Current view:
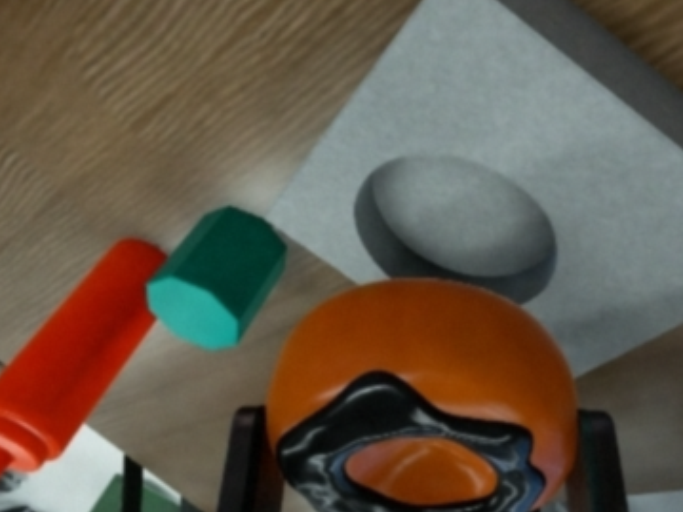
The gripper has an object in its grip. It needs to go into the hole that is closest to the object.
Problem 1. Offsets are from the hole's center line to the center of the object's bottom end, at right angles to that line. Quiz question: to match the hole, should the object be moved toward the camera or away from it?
Away from it

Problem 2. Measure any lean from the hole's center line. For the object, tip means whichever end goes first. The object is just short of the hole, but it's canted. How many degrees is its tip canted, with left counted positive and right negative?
+15°

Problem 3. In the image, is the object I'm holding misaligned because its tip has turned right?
No

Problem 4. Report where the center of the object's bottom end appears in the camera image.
(425, 359)

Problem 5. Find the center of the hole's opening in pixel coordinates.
(451, 239)

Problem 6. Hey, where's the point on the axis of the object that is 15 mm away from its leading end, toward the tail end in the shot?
(423, 426)

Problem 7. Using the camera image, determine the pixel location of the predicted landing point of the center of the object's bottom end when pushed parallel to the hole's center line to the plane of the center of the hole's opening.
(479, 202)

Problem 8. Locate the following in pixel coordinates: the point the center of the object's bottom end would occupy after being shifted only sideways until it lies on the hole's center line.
(394, 395)
